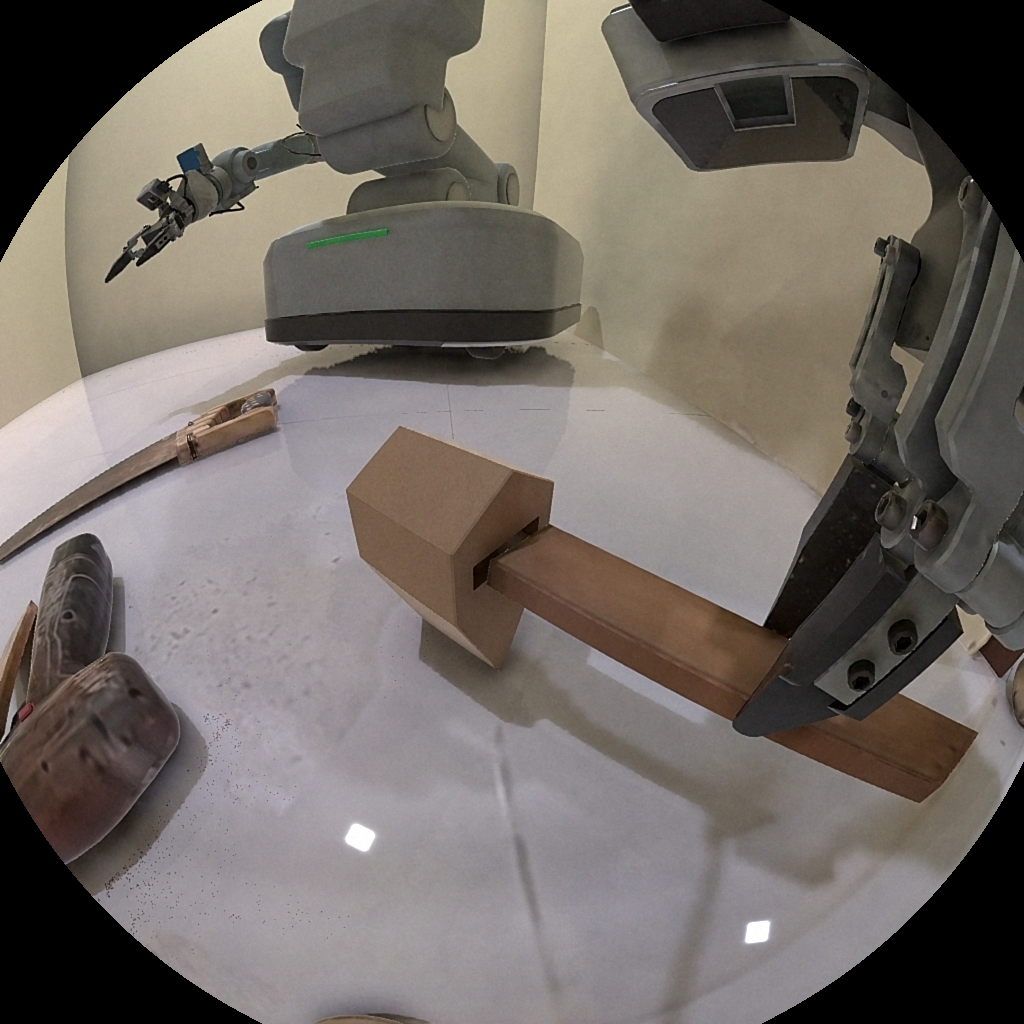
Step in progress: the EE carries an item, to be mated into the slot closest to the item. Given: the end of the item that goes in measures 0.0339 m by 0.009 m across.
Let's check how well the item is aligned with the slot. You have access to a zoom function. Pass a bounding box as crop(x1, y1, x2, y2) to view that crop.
crop(450, 450, 850, 850)
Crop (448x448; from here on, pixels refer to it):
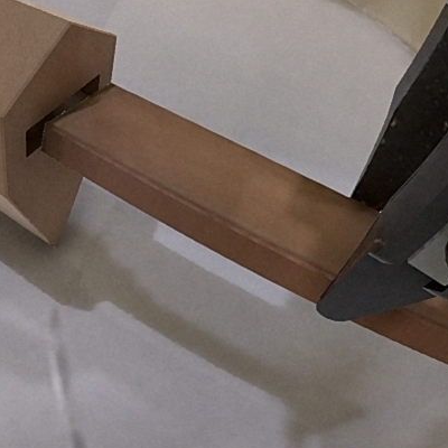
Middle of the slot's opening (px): (65, 113)
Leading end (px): (76, 112)
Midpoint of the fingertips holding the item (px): (341, 259)
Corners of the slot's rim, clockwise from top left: (25, 131), (100, 73), (97, 98), (26, 158)
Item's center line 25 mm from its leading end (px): (150, 152)
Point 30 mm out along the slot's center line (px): (156, 159)
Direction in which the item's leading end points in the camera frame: [-0.79, -0.38, 0.49]
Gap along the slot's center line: 0.3 cm
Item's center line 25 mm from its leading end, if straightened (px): (152, 151)
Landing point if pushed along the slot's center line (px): (68, 108)
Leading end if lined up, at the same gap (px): (73, 117)
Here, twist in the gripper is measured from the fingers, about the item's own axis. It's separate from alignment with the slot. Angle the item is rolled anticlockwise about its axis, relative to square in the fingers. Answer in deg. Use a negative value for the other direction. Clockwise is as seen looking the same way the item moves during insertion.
-9
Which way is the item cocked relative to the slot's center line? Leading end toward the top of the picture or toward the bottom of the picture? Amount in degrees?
1° up
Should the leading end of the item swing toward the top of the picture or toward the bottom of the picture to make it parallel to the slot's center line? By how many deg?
1° down
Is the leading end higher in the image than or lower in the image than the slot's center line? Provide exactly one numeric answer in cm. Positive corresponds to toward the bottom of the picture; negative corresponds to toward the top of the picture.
-0.2
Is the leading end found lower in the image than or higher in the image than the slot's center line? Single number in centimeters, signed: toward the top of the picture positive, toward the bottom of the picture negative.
+0.2
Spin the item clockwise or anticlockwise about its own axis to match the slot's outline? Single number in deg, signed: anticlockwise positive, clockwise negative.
+9
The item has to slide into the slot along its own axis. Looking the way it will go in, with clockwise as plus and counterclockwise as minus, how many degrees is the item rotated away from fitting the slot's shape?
+9°
